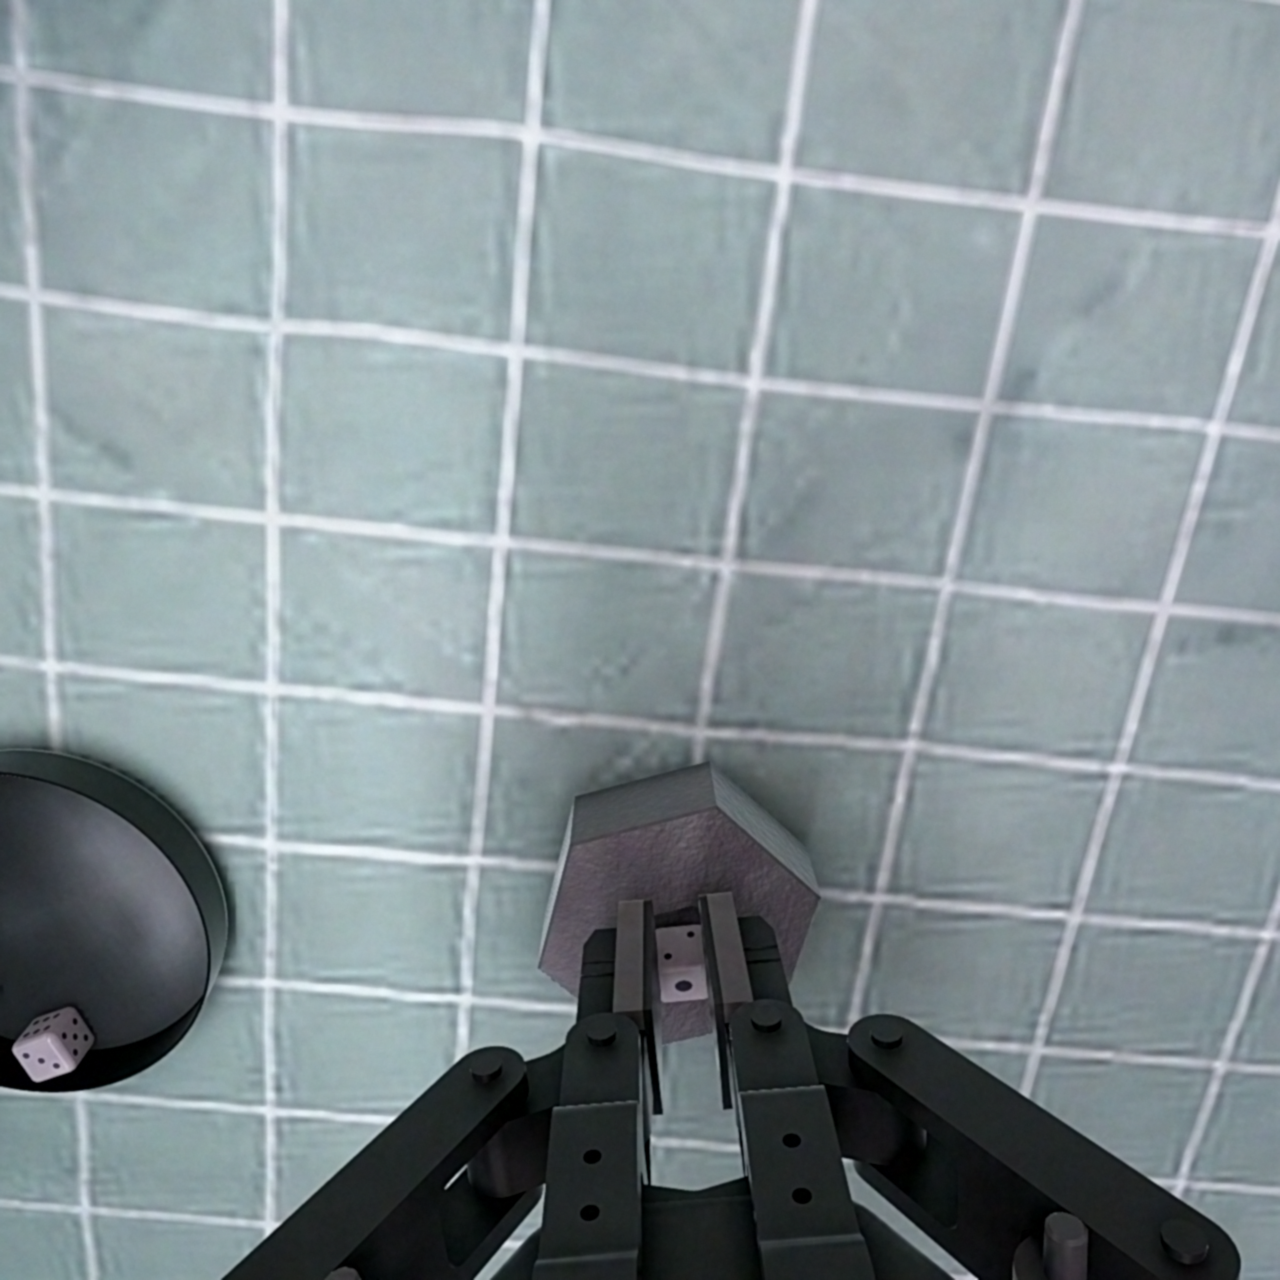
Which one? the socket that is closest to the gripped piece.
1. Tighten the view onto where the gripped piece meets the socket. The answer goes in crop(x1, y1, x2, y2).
crop(590, 850, 740, 1000)
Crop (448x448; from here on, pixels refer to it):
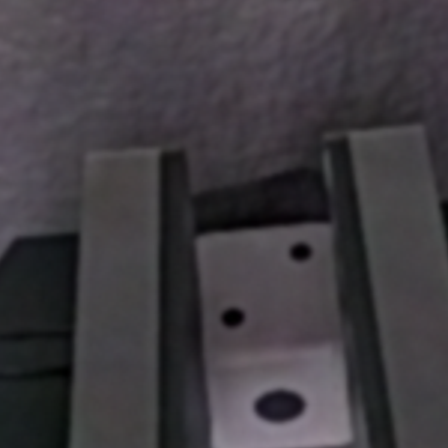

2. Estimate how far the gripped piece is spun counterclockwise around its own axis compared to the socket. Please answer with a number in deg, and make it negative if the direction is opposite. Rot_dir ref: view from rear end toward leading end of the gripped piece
-10

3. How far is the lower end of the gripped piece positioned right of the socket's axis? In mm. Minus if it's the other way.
0.3

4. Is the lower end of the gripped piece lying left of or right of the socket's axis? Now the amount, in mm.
right, 0.3 mm

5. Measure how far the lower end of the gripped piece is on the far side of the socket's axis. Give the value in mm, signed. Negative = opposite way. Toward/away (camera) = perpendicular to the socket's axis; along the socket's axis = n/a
0.2

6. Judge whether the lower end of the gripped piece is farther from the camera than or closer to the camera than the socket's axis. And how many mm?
farther, 0.2 mm

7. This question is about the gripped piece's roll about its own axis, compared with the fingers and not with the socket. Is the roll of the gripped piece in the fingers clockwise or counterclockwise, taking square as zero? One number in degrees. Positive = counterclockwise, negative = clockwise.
1

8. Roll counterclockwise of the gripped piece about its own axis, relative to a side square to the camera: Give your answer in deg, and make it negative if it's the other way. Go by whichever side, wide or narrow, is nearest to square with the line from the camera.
2

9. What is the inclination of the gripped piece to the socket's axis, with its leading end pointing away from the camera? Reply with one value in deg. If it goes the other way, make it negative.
-15

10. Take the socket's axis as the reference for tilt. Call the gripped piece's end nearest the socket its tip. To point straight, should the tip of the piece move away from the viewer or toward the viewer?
away
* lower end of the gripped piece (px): (268,272)
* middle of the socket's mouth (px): (262,253)
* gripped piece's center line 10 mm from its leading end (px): (278,388)
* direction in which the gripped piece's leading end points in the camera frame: [-0.04, -0.56, 0.83]
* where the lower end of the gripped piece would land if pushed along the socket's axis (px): (267,255)
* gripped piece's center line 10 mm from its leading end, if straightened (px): (275,359)
